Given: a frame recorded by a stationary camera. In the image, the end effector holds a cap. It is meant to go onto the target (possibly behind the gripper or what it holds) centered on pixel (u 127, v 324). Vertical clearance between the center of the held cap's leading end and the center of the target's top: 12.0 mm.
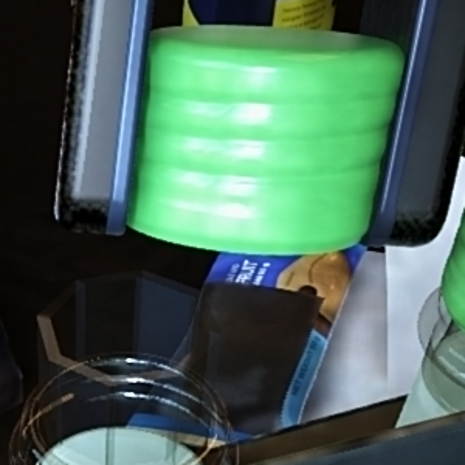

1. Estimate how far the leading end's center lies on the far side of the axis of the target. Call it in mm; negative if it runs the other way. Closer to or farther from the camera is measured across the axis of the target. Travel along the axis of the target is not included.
3
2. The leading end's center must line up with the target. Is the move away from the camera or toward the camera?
Toward
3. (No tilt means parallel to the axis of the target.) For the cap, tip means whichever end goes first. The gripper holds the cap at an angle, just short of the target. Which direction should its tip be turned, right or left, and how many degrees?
Right, 3 degrees
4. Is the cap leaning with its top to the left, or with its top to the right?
Top to the right
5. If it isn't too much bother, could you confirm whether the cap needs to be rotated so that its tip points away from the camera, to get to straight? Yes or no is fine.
Yes
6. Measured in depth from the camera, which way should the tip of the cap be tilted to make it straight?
Away from the camera
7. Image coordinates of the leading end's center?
(238, 222)
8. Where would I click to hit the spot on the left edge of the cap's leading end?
(113, 212)
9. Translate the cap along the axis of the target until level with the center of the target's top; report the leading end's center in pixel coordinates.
(226, 314)
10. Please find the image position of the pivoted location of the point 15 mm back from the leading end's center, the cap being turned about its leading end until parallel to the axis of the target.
(256, 85)
